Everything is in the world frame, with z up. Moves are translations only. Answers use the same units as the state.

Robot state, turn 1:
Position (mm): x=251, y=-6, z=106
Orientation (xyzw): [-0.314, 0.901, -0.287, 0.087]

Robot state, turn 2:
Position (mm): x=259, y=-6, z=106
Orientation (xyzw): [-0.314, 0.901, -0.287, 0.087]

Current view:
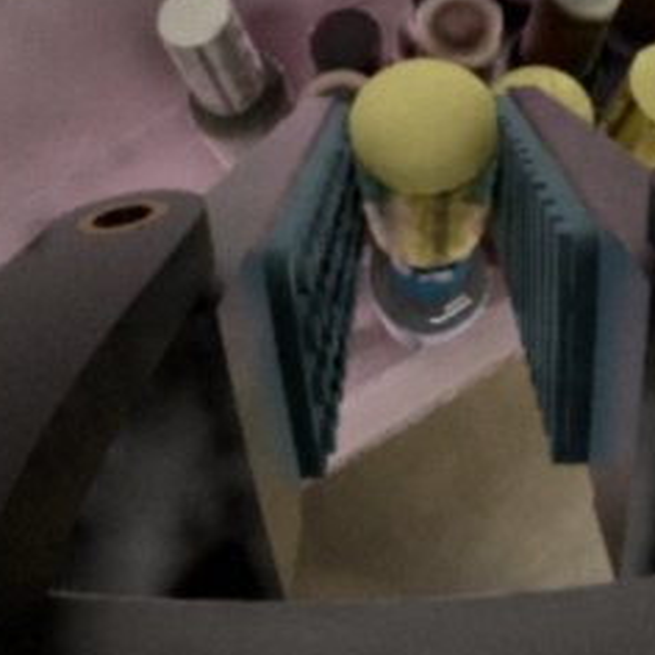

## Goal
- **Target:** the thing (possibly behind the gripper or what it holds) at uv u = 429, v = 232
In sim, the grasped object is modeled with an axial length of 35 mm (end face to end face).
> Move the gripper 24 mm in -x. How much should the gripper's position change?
x=-24, y=0, z=0
